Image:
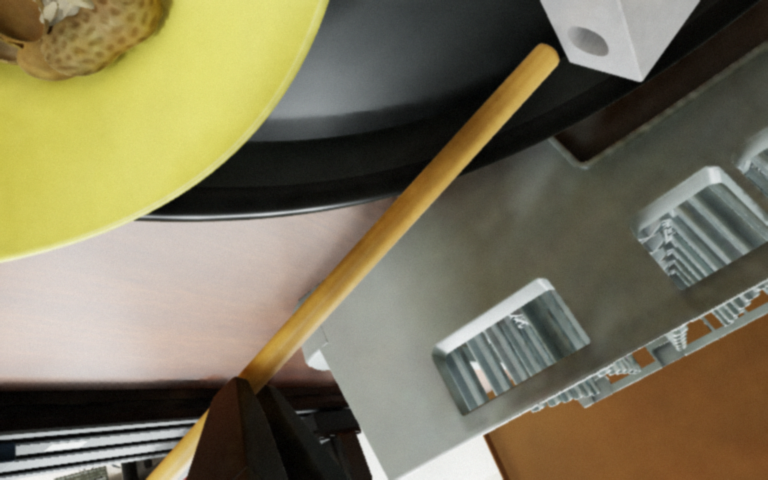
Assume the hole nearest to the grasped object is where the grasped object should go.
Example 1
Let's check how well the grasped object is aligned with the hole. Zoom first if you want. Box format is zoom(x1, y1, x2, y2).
zoom(470, 0, 630, 160)
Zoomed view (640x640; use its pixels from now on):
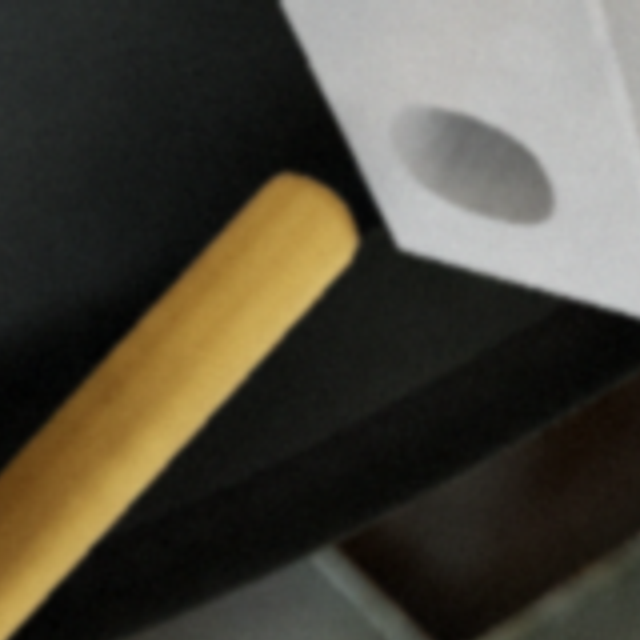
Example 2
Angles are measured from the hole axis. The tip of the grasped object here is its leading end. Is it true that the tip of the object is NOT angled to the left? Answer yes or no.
yes
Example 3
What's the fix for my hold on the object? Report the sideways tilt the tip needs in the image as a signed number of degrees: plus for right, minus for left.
-9°
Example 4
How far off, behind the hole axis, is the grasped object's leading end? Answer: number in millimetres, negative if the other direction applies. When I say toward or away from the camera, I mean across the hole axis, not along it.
6.9
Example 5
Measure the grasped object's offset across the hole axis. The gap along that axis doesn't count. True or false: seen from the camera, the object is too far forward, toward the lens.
False
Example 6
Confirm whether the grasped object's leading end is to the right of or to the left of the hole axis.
Left
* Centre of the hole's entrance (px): (470, 166)
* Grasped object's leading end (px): (323, 206)
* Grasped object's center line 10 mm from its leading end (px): (211, 328)
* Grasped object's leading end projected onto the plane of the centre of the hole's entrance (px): (355, 158)
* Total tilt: 9°
